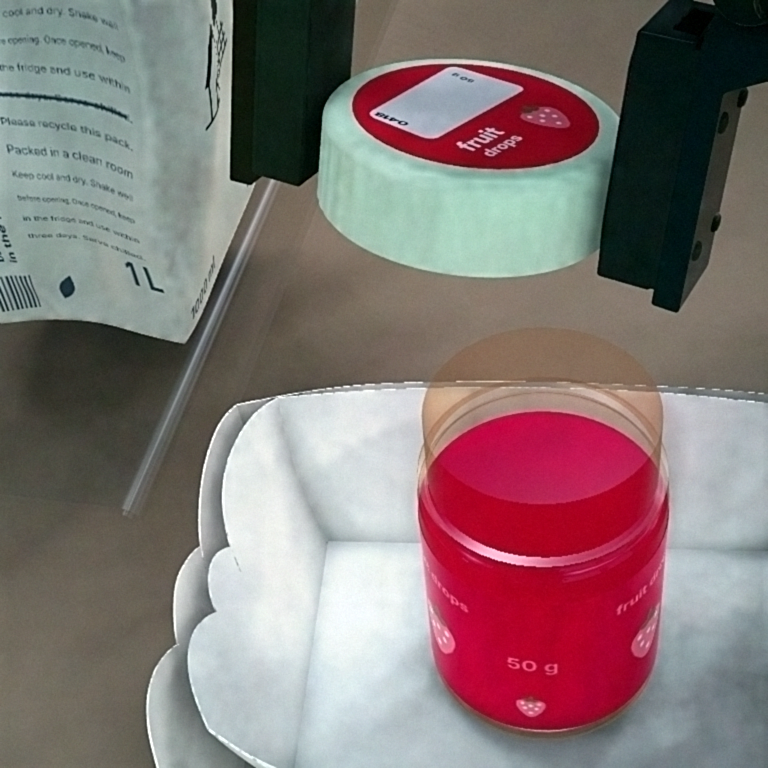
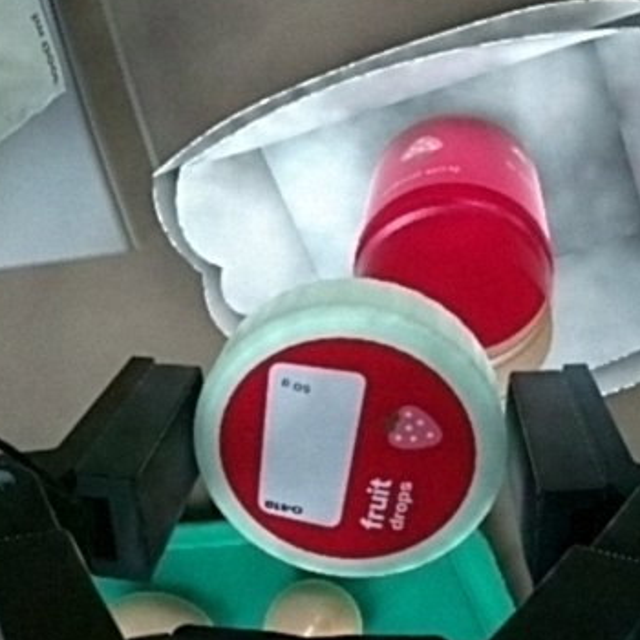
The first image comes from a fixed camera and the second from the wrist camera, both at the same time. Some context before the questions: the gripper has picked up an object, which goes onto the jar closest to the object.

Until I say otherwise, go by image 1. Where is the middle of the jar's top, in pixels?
(541, 410)
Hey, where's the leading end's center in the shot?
(466, 203)
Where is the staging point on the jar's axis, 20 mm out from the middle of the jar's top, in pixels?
(541, 337)
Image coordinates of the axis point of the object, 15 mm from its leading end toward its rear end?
(474, 128)
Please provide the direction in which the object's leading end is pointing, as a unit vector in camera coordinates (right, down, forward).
[-0.07, 0.83, 0.56]
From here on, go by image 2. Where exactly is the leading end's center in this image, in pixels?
(354, 413)
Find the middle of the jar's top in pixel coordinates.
(452, 334)
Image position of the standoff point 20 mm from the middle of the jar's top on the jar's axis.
(451, 386)
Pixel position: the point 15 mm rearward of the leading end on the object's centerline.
(349, 449)
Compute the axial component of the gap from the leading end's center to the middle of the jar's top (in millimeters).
40.6 mm
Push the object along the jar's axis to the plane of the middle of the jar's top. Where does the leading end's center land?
(372, 301)
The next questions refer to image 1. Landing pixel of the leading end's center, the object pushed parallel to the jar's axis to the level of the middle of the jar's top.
(473, 357)
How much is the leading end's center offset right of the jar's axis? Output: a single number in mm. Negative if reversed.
-13.4
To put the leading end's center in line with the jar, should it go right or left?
right
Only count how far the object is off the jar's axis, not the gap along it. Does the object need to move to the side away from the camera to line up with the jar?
No
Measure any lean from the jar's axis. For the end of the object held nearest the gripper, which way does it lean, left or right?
right
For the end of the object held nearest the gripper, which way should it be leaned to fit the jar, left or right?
left
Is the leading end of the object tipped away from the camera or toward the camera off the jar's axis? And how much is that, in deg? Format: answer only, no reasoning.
toward, 12°
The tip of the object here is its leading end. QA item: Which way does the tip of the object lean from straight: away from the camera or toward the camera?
The tip leans 12° toward the camera.
